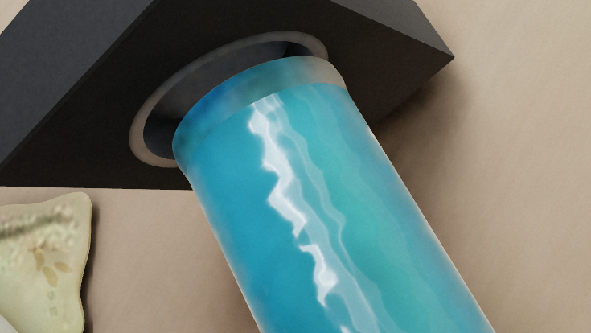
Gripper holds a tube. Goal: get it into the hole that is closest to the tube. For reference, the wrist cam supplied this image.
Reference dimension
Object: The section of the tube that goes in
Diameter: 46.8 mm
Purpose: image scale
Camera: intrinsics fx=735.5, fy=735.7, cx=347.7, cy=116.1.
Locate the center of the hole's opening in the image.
(233, 104)
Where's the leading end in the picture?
(256, 111)
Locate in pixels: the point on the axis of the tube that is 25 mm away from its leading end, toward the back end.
(299, 192)
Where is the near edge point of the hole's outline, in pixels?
(208, 61)
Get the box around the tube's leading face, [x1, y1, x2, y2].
[170, 51, 335, 164]
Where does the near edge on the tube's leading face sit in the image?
(234, 70)
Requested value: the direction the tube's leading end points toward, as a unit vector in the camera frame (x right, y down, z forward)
[-0.48, -0.78, 0.40]
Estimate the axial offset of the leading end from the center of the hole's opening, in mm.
5
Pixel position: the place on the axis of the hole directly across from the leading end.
(242, 119)
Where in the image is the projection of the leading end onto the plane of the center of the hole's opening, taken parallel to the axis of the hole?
(247, 96)
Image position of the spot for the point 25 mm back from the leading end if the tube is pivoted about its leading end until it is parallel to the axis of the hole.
(301, 192)
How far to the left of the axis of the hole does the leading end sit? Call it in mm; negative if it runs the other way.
-4
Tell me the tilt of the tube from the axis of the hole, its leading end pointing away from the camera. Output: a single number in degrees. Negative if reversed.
+1
